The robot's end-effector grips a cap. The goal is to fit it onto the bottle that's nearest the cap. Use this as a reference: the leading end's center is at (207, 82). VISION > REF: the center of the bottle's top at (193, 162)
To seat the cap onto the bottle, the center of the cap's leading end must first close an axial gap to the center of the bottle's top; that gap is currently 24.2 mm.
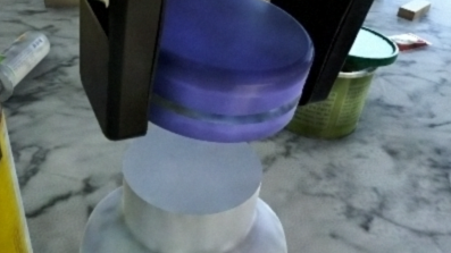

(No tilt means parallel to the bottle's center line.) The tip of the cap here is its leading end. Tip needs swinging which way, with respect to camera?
Toward the camera.
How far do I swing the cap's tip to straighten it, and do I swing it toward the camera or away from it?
4°, toward the camera
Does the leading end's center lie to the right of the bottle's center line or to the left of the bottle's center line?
Right
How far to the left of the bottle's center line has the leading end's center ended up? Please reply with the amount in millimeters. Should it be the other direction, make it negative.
-1.3
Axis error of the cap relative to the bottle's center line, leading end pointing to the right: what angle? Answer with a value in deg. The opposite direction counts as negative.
-5
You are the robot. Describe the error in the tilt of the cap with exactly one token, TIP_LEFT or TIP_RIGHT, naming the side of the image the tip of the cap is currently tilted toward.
TIP_LEFT
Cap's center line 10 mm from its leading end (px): (215, 42)
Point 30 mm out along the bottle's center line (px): (203, 55)
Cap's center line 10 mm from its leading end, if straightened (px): (211, 40)
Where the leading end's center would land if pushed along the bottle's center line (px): (198, 166)
